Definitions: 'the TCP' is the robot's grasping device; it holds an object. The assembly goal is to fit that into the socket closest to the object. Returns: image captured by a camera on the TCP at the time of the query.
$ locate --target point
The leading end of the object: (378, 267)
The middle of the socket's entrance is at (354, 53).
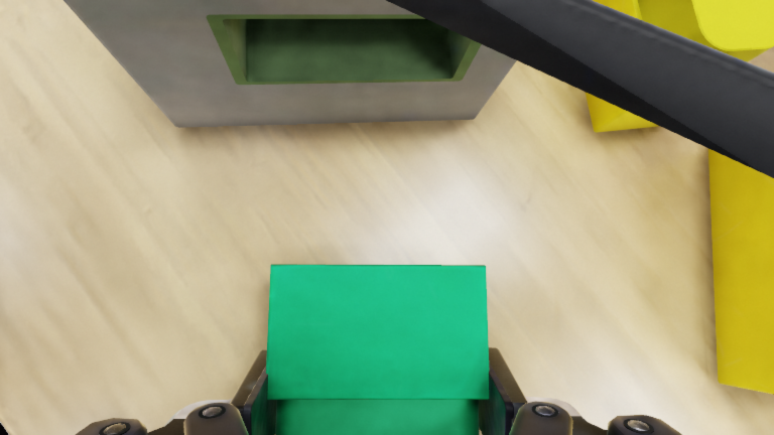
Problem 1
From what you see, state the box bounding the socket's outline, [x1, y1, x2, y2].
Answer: [221, 18, 482, 82]
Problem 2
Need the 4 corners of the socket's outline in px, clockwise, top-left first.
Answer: (221, 18), (482, 18), (452, 78), (246, 82)
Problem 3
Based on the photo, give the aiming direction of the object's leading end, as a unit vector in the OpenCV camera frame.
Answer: [0.00, -0.99, 0.17]
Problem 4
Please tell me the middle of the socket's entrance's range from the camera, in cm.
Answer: 13.9 cm
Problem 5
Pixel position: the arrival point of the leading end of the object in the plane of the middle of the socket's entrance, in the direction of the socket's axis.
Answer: (367, 102)
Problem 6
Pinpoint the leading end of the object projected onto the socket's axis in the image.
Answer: (367, 258)
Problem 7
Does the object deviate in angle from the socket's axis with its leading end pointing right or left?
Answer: right
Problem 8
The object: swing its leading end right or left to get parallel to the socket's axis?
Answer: left
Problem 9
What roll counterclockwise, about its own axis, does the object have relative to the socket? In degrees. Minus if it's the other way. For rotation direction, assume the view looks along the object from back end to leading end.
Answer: +5
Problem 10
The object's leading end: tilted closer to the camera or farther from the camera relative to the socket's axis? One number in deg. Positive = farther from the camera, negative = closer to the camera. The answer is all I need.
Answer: -1
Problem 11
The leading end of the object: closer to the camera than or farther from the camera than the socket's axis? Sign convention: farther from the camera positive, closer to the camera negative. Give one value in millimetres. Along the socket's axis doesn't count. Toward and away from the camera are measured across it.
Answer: +32.7
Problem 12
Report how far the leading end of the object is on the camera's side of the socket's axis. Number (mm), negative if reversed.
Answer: -32.7
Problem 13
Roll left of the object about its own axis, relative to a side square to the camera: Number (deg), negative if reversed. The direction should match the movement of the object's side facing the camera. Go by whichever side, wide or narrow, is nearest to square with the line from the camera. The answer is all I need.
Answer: 0
